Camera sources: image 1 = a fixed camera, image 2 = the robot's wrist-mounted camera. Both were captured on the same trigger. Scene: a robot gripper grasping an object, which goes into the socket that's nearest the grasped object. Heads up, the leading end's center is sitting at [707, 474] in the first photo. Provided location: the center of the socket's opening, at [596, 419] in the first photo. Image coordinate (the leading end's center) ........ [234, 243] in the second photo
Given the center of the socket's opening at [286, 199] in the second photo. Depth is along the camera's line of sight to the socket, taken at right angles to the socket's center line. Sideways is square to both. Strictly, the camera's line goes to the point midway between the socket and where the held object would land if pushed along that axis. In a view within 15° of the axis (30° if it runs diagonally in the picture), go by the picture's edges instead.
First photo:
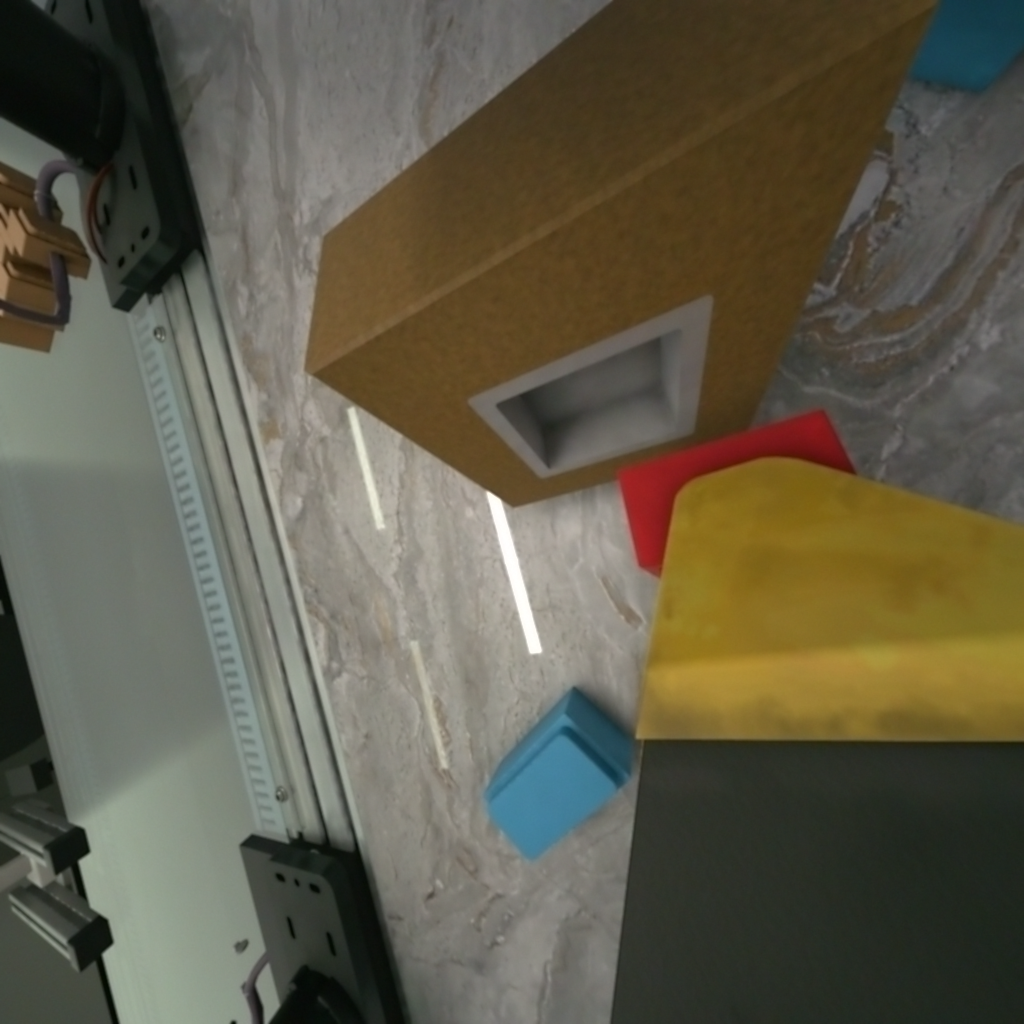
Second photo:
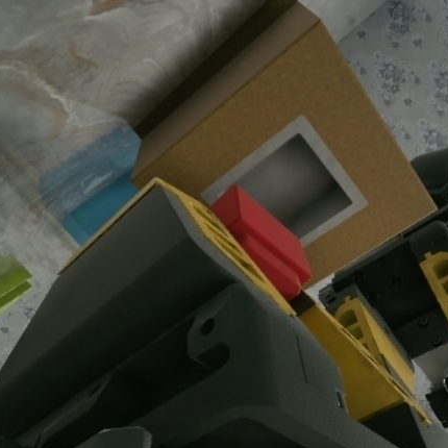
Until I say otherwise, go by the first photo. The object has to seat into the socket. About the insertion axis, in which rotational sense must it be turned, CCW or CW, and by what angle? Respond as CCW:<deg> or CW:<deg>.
CW:5
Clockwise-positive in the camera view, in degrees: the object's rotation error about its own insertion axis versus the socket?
-5°
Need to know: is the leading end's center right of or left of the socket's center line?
Right
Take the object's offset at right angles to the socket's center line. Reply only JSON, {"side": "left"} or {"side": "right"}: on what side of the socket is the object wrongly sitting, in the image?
{"side": "right"}
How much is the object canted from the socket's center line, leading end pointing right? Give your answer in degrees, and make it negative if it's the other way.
+1
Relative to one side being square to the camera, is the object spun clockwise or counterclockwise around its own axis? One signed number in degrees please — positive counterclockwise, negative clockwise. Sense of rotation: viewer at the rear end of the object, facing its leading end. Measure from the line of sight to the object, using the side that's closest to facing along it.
-5
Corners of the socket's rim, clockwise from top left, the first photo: [493, 404], [682, 326], [677, 431], [549, 469]
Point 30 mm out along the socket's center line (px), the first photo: [625, 543]
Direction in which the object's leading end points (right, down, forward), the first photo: [-0.09, -0.94, 0.34]
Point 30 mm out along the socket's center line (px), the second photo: [301, 249]
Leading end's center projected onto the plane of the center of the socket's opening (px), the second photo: [231, 215]
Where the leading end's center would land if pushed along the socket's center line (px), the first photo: [683, 408]
